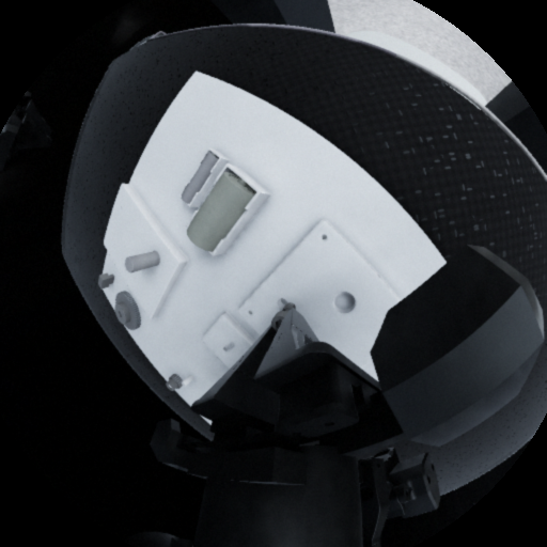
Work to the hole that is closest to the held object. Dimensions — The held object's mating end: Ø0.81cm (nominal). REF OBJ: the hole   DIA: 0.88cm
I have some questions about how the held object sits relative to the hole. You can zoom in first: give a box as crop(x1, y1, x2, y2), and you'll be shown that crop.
crop(240, 240, 350, 350)
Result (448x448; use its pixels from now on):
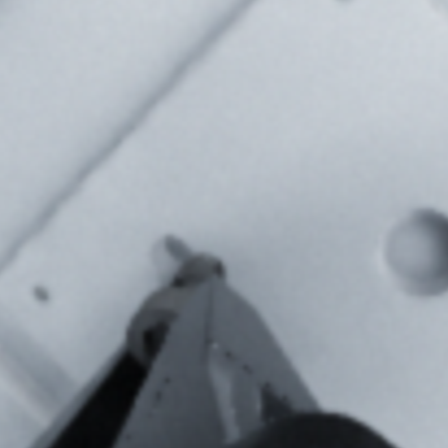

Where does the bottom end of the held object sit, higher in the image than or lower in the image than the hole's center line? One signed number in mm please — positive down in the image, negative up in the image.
-2
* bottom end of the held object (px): (204, 271)
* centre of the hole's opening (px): (171, 258)
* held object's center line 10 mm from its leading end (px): (191, 294)
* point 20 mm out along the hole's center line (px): (135, 297)
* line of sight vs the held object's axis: 27°
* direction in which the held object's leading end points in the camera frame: [0.29, -0.26, 0.92]
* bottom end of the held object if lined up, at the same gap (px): (155, 275)
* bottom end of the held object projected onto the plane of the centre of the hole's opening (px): (217, 253)
